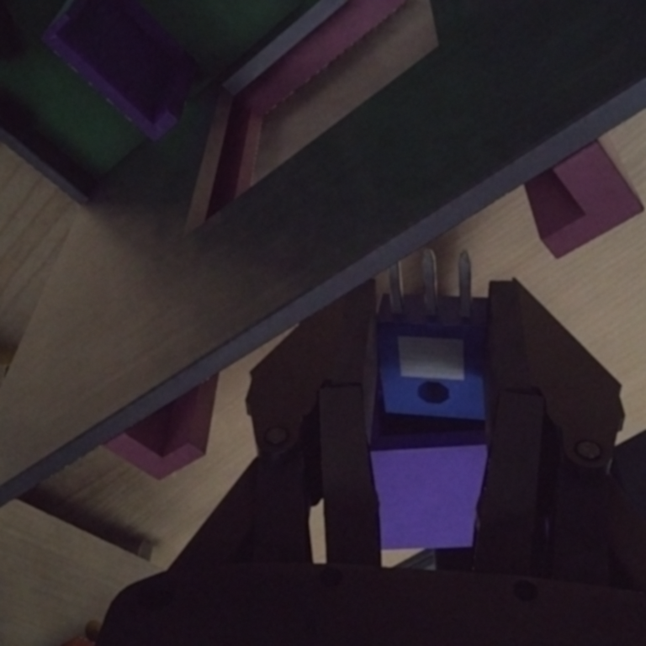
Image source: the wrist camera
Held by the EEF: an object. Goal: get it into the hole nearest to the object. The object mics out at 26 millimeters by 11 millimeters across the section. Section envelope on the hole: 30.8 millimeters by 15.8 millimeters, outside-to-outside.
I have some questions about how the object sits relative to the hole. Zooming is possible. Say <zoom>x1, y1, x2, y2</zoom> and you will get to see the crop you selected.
<zoom>250, 160, 570, 480</zoom>
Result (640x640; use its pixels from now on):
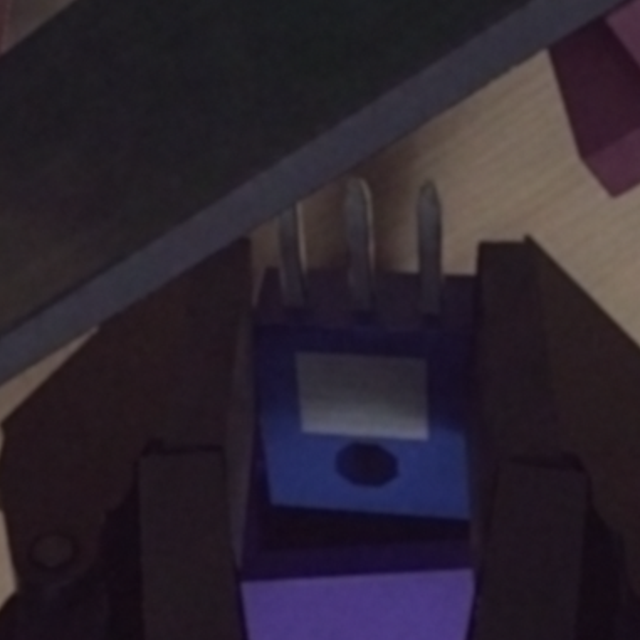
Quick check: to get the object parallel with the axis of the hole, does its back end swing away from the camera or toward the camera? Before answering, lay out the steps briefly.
If it were straight, the object would be seen about 41° from end-on
It's seen about 43° from end-on
Its back end leans 43 - 41 = 2° away from the camera, so its leading end points toward the camera
So: toward
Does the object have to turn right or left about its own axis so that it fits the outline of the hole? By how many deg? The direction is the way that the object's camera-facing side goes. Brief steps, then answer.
Across its leading end, its midline runs from [276, 474] to [474, 489]
Matched to the hole, that would run from [275, 488] to [473, 474]
So it's rolled about 11° left
So: right, 11°
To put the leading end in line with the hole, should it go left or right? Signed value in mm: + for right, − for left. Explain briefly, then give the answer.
Leading end at [373, 481], hole at [373, 498]
Gap along the axis ≈ 1.0 mm
Pushed straight in, it lands at [374, 486]
Its miss has a component of 1.3 px right
Scale that way ≈ 7.63 px/mm
Offset = 1.3 / 7.63 = 0.2 mm
So: -0.2
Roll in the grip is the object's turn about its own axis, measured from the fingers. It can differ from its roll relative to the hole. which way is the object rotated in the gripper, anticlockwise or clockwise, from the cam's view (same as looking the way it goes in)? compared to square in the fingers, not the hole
clockwise
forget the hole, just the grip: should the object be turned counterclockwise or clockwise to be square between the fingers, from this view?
counterclockwise
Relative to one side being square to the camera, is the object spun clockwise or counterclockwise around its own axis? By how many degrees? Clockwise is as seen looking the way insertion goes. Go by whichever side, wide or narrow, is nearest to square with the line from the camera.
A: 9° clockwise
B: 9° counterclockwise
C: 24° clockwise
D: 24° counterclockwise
A
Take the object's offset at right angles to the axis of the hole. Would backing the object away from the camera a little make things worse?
Yes
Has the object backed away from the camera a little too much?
Yes
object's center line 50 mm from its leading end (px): [357, 174]
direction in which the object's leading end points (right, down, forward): [0.13, 0.75, 0.65]
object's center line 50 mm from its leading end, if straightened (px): [362, 183]
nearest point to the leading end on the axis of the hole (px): [372, 493]
